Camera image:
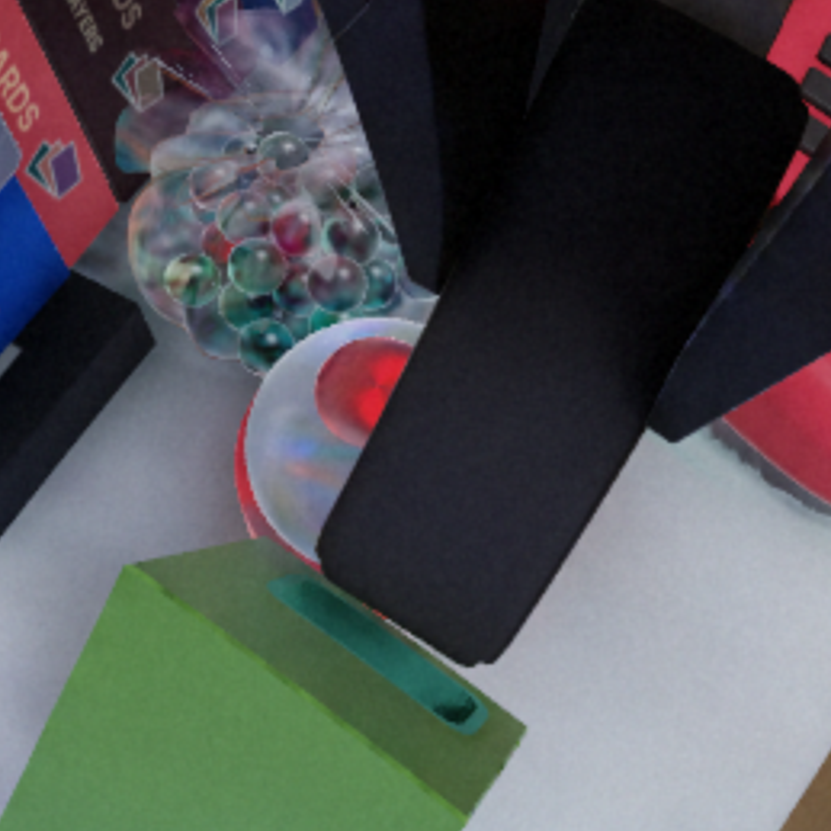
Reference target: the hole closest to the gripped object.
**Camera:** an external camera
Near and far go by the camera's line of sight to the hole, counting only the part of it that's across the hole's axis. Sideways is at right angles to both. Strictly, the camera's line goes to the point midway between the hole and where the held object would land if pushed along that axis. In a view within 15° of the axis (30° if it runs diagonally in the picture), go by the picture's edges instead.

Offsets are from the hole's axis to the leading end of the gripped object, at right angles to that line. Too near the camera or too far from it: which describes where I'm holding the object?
Too near the camera.

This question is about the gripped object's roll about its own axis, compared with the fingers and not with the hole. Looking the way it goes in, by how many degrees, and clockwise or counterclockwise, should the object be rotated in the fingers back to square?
It should be rotated 7° clockwise back to square.

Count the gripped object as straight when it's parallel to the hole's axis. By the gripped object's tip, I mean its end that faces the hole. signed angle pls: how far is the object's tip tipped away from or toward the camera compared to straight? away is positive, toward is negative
+7°

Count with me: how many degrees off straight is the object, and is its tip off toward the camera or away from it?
7 degrees, away from the camera.

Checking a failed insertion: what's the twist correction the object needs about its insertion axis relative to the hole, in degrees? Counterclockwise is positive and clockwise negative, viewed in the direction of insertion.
-8°
